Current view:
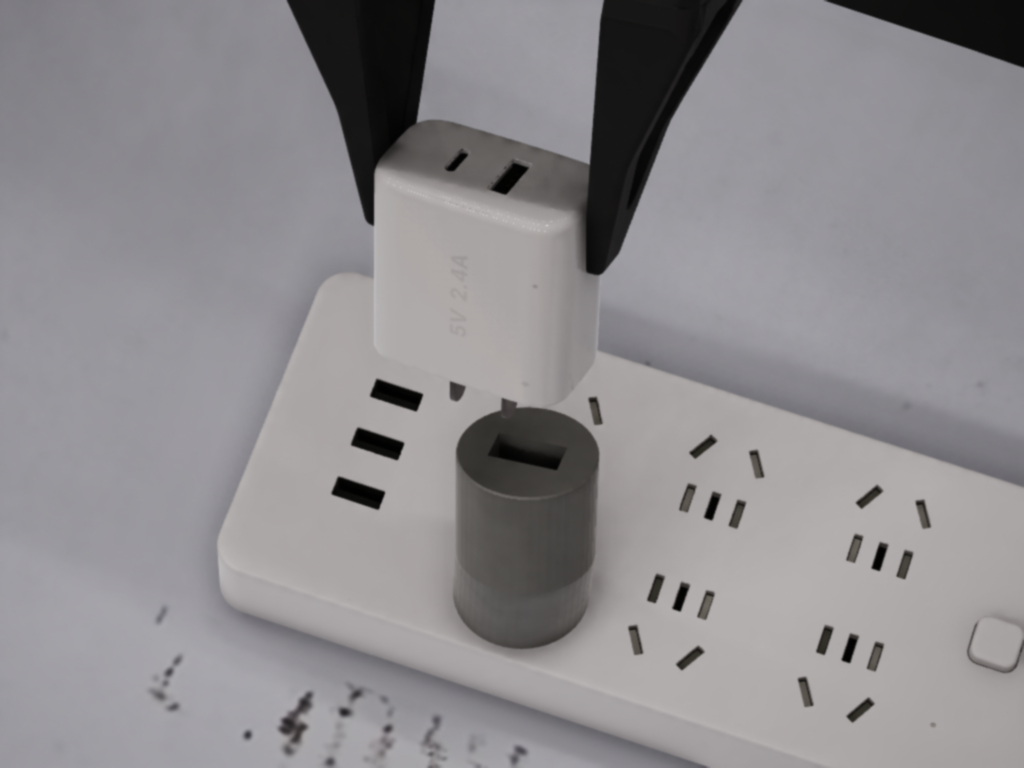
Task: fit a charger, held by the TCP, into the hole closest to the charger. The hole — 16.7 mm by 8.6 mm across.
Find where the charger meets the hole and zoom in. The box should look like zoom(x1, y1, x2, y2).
zoom(340, 190, 670, 520)
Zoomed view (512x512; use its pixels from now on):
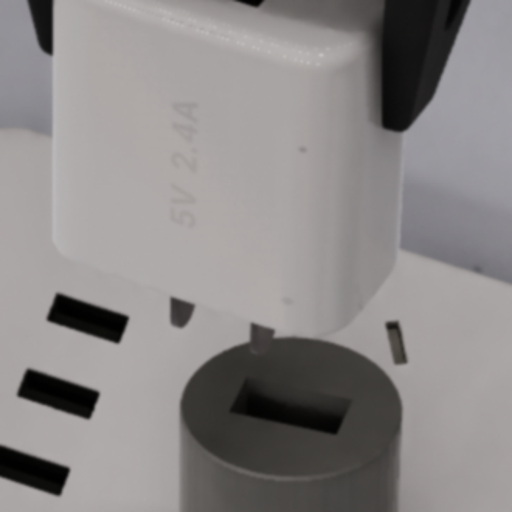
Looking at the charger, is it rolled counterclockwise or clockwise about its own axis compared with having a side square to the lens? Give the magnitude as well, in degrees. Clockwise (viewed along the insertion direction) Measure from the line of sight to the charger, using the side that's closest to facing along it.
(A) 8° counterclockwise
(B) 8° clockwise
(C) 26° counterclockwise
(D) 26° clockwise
D
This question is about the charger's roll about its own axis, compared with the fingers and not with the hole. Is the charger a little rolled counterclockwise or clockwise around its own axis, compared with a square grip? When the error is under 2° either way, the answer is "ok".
clockwise
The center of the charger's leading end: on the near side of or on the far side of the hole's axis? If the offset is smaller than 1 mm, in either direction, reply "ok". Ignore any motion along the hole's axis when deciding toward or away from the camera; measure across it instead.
near side
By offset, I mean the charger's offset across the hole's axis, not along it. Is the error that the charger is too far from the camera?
No
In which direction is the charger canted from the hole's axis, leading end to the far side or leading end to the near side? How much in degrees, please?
0°
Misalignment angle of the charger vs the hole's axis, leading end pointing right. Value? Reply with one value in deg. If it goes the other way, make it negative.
-1
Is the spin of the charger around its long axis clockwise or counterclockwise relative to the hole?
clockwise
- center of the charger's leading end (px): (222, 336)
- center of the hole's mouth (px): (291, 405)
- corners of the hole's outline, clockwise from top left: (246, 377), (353, 399), (336, 434), (228, 411)
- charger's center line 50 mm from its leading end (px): (229, 62)
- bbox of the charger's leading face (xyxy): [170, 312, 274, 361]
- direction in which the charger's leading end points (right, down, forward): [-0.02, 0.78, 0.62]
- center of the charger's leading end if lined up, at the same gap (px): (292, 328)
